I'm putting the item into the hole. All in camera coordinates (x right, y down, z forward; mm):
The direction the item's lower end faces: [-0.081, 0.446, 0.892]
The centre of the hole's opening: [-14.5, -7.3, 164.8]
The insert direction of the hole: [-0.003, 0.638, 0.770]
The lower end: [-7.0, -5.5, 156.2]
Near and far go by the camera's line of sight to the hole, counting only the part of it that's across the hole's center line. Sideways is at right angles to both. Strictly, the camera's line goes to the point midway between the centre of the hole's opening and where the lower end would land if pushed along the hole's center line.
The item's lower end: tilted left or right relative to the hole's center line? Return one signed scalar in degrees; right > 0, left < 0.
-3.2

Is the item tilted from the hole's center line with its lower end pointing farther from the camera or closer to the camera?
Farther

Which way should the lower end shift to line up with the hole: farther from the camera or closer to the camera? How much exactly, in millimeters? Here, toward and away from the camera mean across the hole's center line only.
Farther, 7.6 mm

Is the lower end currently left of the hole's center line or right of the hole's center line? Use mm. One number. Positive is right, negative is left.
6.8
